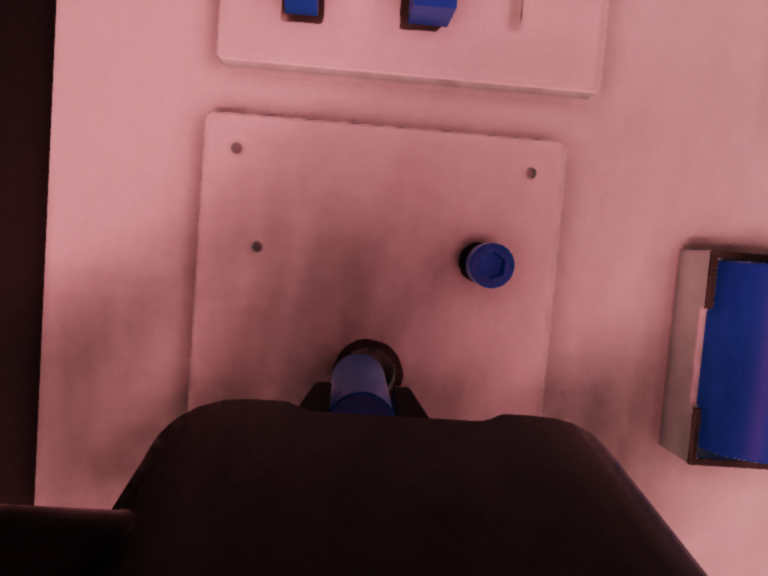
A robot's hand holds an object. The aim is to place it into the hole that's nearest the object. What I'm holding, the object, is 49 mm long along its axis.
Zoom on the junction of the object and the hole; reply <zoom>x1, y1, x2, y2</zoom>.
<zoom>300, 300, 440, 440</zoom>
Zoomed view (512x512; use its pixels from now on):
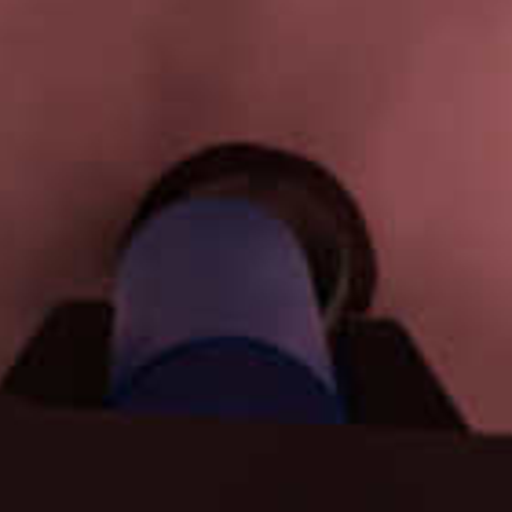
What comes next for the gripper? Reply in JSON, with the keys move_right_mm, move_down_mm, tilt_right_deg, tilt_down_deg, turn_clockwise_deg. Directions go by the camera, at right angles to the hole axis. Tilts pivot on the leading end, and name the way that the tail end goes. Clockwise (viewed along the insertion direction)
{"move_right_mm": 3.1, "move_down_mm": 0.0, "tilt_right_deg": 0, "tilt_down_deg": -1, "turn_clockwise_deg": 0}
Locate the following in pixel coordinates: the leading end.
(213, 287)
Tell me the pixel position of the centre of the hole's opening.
(249, 273)
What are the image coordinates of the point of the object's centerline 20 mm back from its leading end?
(216, 346)
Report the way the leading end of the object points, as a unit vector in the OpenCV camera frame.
[-0.05, -0.09, 1.00]
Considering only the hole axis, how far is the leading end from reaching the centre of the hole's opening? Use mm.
Unclear when looking along the axis: probably 0 to 12 mm. A side view would help.
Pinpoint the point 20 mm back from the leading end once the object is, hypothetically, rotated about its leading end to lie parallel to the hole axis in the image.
(217, 342)
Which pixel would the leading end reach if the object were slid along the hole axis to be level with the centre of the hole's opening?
(212, 273)
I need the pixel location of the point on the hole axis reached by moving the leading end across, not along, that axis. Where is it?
(251, 287)
